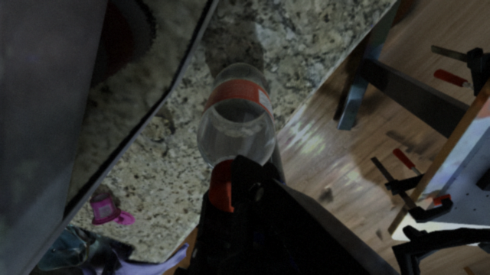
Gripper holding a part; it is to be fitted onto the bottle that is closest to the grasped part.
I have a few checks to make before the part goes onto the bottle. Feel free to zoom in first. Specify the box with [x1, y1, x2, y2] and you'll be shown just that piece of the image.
[180, 130, 280, 230]
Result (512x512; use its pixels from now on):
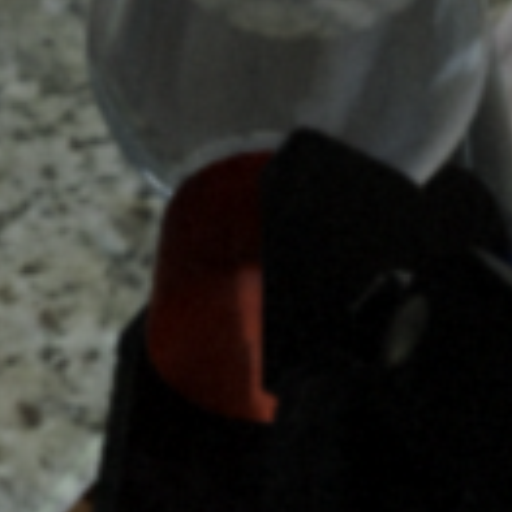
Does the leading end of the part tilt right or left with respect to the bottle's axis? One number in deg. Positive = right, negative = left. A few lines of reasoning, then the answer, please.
Leading end at [271, 236]
10 mm back along its center line: [269, 290]
If it were straight, that would be at [266, 289]
The difference has a component of 2.6 px right
At about 7.84 px/mm, that's 2.6 / 7.84 = 0.3 mm
Its back end leans asin(0.3 / 10) = 2° that way, so its leading end points left
=> -2
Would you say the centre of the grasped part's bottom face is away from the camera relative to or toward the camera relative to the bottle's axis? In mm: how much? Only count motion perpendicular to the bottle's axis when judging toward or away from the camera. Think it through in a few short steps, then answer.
Leading end at [271, 236], bottle at [269, 236]
Gap along the axis ≈ 2.2 mm
Pushed straight on, it lands at [272, 225]
Its miss has a component of 11.5 px toward the camera
Scale that way ≈ 5.54 px/mm
Offset = 11.5 / 5.54 = 2.1 mm
=> 2.1 mm toward
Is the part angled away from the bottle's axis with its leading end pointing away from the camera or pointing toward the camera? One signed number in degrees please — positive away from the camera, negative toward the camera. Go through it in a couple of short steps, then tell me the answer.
Leading end at [271, 236]
10 mm back along its center line: [269, 290]
If it were straight, that would be at [266, 289]
The difference has a component of 1.0 px away from the camera
At about 5.73 px/mm, that's 1.0 / 5.73 = 0.2 mm
Its back end leans asin(0.2 / 10) = 1° that way, so its leading end points toward the camera
=> -1
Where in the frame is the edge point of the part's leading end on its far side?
[263, 314]
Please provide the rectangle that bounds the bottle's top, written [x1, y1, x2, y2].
[149, 141, 389, 322]
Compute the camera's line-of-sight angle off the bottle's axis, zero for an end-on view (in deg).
42
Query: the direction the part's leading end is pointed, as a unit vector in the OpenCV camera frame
[-0.01, -0.55, 0.84]
